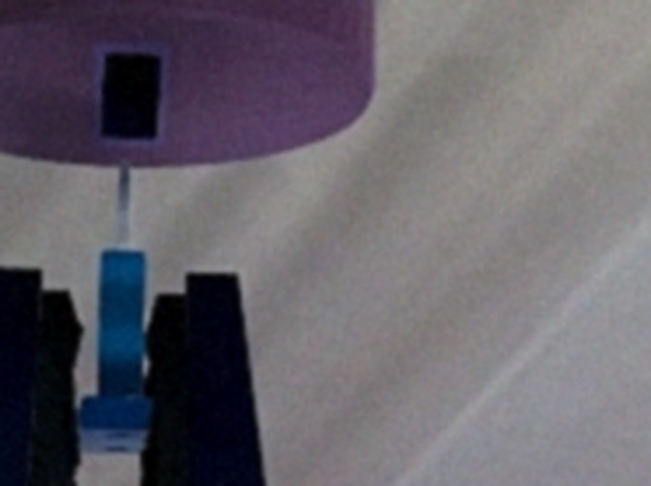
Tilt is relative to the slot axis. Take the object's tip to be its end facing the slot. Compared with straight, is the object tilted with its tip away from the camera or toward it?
It's tilted with its tip toward the camera.
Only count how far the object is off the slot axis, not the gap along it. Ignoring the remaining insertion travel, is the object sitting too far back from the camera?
Yes.
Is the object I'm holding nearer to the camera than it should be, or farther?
It's farther than it should be.
